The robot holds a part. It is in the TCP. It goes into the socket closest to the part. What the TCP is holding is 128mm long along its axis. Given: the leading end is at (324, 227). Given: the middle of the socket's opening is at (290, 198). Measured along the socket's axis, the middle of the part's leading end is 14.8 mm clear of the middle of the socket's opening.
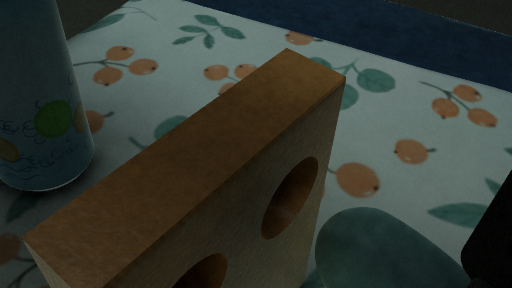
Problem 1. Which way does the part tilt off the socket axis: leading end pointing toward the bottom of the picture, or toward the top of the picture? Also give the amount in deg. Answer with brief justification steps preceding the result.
Leading end at (324, 227)
20 mm back along its center line: (375, 264)
If it were straight, that would be at (378, 262)
The difference has a component of 3.6 px toward the bottom of the picture
At about 3.24 px/mm, that's 3.6 / 3.24 = 1.1 mm
Its back end leans asin(1.1 / 20) = 3° that way, so its leading end points toward the top of the picture
Final answer: up, 3 degrees
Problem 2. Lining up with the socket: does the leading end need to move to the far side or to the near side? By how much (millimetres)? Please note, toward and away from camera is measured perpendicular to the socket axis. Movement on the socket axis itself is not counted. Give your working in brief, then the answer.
Leading end at (324, 227), socket at (290, 198)
Gap along the axis ≈ 14.8 mm
Pushed straight in, it lands at (289, 203)
Its miss has a component of 1.2 px to the far side
Scale that way ≈ 0.92 px/mm
Offset = 1.2 / 0.92 = 1.3 mm
Final answer: near side, 1.3 mm
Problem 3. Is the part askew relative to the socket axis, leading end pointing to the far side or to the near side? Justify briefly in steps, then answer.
If it were straight, the part would be seen about 77° from end-on
It's seen about 71° from end-on
Its back end leans 77 - 71 = 6° to the near side, so its leading end points to the far side
Final answer: far side
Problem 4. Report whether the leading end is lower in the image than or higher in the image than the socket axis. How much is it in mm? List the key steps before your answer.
Leading end at (324, 227), socket at (290, 198)
Gap along the axis ≈ 14.8 mm
Pushed straight in, it lands at (289, 203)
Its miss has a component of 5.0 px toward the bottom of the picture
Scale that way ≈ 2.93 px/mm
Offset = 5.0 / 2.93 = 1.7 mm
Final answer: lower, 1.7 mm
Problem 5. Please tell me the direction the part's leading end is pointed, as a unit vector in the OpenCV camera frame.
[-0.70, -0.49, 0.53]
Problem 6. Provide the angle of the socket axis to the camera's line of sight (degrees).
72 degrees
